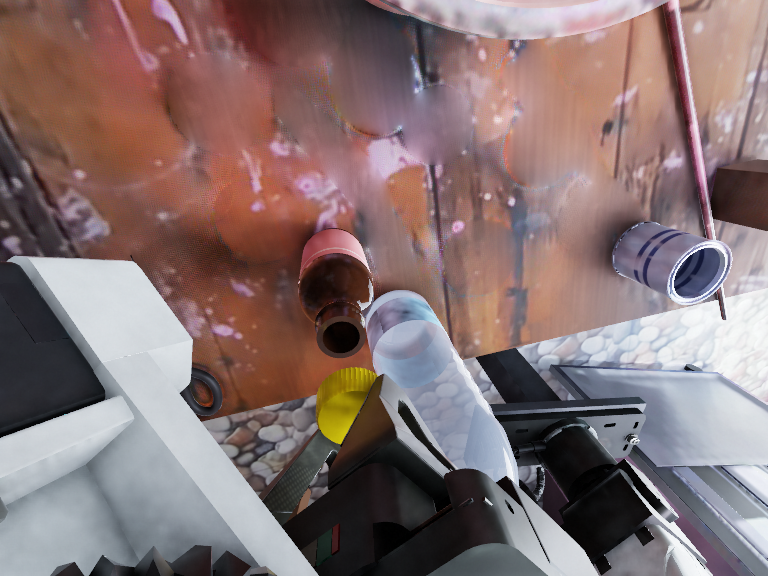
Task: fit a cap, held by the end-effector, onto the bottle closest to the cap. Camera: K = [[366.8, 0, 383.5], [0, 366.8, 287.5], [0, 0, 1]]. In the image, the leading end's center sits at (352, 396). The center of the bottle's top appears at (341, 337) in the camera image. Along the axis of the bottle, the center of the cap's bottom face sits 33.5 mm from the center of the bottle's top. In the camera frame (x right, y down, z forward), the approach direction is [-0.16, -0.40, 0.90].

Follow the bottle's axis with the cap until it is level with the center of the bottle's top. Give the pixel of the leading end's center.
(347, 353)

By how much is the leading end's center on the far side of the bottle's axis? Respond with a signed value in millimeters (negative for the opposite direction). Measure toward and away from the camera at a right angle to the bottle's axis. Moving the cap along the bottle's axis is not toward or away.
10.2

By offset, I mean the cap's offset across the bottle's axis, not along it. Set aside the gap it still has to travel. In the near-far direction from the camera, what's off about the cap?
It's too far from the camera.

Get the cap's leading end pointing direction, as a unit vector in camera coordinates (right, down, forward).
[-0.13, -0.40, 0.91]

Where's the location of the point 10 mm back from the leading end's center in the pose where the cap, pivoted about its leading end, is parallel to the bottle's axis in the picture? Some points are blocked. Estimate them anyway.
(354, 412)
